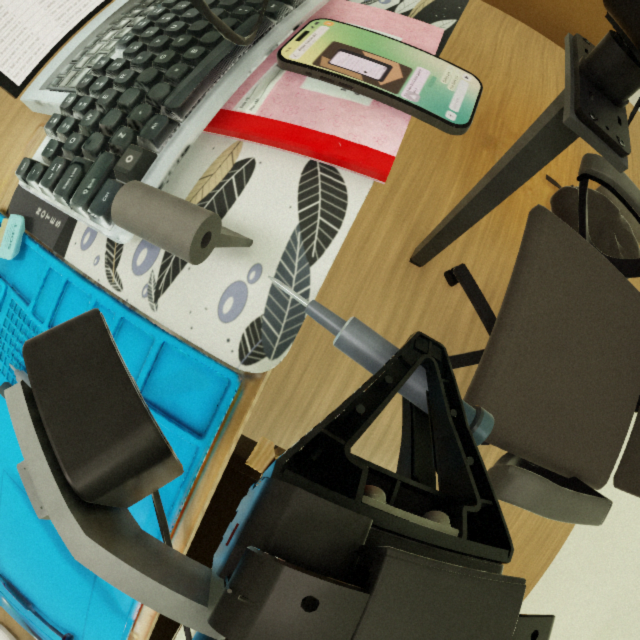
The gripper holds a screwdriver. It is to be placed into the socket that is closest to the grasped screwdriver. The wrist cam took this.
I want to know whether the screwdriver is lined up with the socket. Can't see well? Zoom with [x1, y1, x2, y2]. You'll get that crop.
[160, 160, 380, 380]
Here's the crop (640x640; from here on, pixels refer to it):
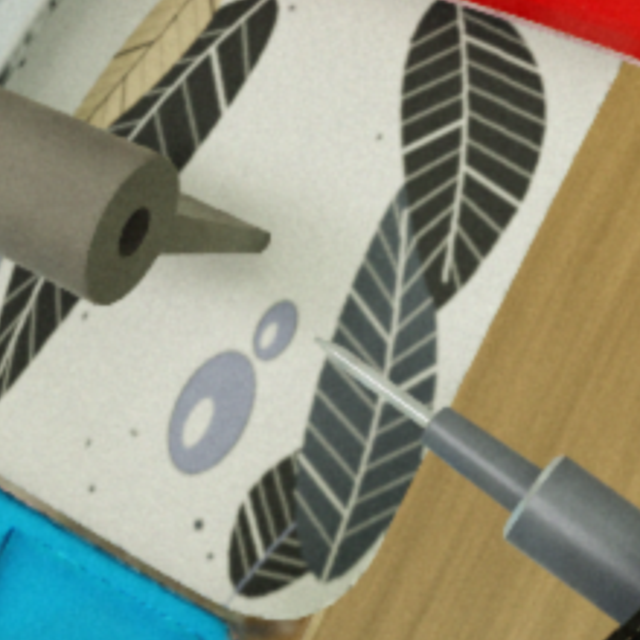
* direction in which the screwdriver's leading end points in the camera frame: [-0.80, -0.58, 0.13]
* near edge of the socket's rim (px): (123, 227)

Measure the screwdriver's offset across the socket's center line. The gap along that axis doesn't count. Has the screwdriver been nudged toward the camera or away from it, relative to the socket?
Away from it

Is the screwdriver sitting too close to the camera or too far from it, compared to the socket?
Too far
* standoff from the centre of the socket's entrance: 30.2 mm

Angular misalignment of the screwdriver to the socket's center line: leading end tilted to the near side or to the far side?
far side

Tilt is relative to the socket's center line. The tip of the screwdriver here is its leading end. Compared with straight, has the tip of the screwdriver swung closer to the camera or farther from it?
farther

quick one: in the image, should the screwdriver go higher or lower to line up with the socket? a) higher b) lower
a
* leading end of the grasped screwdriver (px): (315, 338)
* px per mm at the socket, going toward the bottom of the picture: 7.1

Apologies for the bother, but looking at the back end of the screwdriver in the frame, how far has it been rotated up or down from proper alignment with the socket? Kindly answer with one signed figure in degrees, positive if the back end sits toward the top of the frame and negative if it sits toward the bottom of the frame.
-9.0°

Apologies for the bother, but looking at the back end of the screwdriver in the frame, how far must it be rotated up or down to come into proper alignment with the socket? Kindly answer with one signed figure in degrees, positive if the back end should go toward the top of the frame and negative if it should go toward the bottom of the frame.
+9.0°
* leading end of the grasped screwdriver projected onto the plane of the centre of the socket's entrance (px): (135, 250)
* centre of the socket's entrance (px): (134, 232)
